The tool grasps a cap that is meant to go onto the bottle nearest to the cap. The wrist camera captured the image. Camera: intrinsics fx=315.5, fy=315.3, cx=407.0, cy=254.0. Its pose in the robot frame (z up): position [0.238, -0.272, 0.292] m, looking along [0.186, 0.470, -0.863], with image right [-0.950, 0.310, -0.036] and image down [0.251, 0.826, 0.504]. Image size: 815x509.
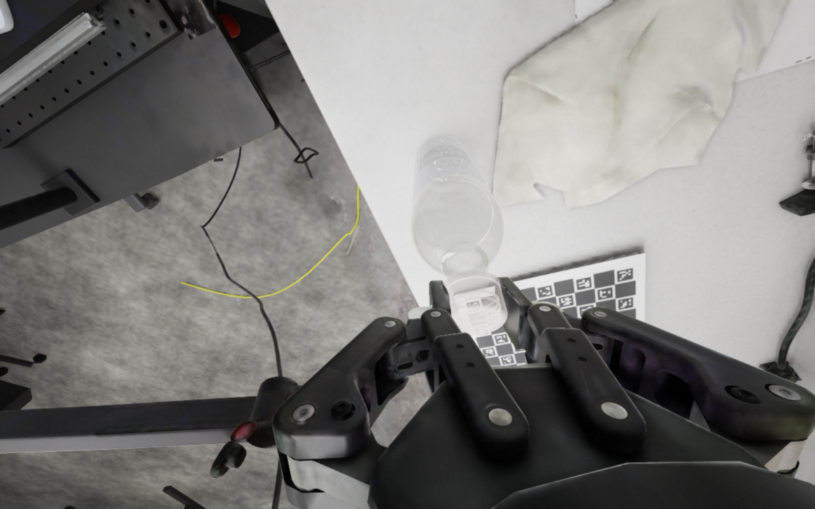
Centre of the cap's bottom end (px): (470, 289)
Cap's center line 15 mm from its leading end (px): (475, 314)
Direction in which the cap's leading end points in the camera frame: [-0.03, -0.75, 0.66]
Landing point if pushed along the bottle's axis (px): (461, 252)

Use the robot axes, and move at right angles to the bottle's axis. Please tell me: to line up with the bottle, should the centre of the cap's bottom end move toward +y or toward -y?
+y

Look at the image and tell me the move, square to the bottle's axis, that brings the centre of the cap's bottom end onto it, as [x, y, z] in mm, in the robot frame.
[0.5, 10.8, 0.0]

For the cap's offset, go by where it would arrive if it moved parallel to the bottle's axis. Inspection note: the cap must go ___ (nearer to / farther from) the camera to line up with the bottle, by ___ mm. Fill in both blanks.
Farther from, 10.8 mm

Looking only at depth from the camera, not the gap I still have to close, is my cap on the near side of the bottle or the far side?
It's on the near side.

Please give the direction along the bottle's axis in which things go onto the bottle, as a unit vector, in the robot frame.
[0.00, 0.00, -1.00]

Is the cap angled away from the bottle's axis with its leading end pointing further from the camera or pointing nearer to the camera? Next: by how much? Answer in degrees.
Nearer, 19°

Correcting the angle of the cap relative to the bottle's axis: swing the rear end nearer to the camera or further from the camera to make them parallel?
Nearer

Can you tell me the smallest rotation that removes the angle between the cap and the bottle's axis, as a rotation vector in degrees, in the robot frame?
[19, -2, 0]
